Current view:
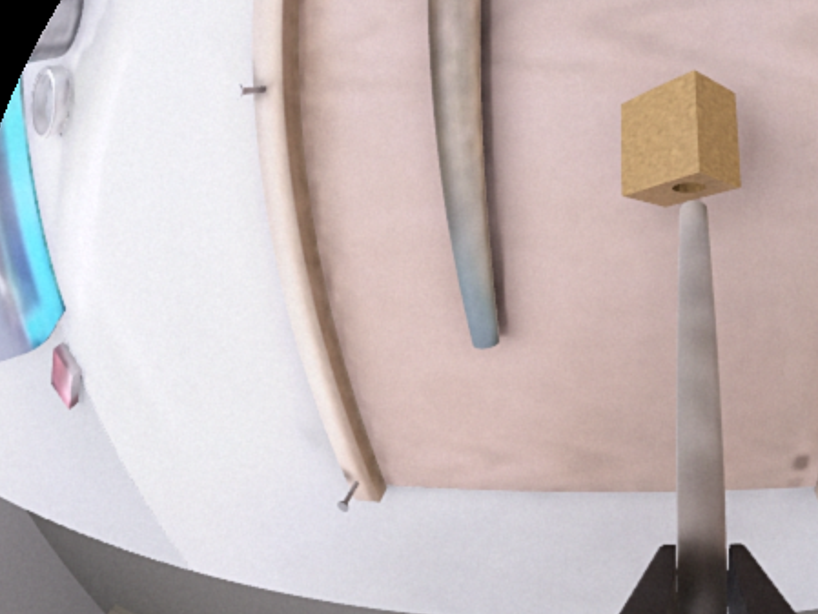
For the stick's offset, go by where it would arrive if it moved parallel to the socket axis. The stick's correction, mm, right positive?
-1.0 mm

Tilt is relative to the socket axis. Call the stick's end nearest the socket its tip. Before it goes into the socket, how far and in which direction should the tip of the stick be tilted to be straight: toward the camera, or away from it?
26° toward the camera

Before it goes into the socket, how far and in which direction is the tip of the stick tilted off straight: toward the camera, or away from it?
26° away from the camera
